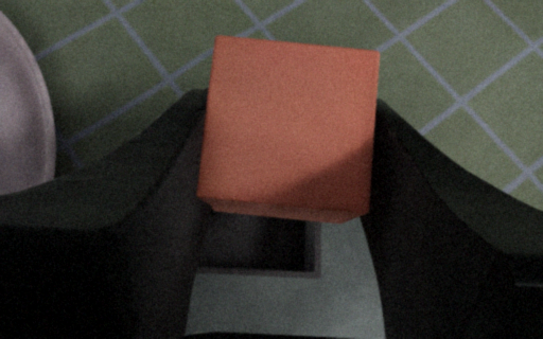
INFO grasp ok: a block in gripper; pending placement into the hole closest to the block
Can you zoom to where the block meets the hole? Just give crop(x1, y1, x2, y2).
crop(70, 9, 400, 339)
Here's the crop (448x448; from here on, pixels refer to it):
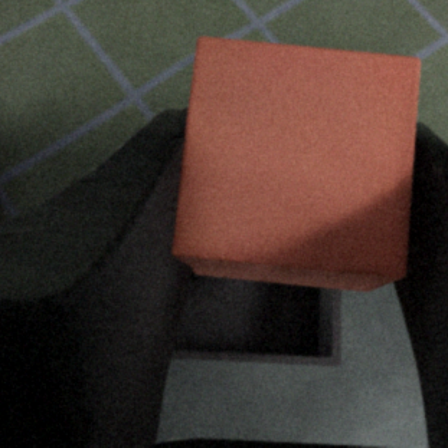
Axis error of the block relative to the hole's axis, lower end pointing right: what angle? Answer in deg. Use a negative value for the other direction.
2
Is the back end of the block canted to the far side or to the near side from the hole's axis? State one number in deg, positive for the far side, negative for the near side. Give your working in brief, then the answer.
Lower end at (290, 198)
30 mm back along its center line: (297, 160)
If it were straight, that would be at (310, 134)
The difference has a component of 27.9 px to the near side
At about 5.65 px/mm, that's 27.9 / 5.65 = 4.9 mm
Its back end leans asin(4.9 / 30) = 9° that way, so its lower end points to the far side
=> -9
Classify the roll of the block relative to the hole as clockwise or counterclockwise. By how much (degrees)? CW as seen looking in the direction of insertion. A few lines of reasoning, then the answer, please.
Across its lower end, its midline runs from (205, 190) to (377, 207)
Matched to the hole, that would run from (204, 194) to (377, 202)
So it's rolled about 3° clockwise
=> Clockwise, 3°
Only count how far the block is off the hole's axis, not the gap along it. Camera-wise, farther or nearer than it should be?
Farther
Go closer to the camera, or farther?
Closer.
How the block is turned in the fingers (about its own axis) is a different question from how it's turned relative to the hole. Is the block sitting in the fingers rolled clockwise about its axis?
Yes
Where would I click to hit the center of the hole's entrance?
(252, 272)
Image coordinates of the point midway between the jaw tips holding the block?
(294, 162)
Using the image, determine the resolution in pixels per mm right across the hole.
4.5
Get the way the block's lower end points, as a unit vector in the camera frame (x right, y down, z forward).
[-0.01, 0.17, 0.99]
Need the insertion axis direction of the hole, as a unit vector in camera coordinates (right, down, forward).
[-0.08, 0.32, 0.94]
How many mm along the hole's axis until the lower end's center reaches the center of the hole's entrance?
Unclear when looking along the axis: about 6 to 21 mm. A side view would settle it.
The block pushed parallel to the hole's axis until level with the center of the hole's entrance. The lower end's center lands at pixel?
(283, 223)
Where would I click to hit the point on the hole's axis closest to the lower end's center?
(257, 252)
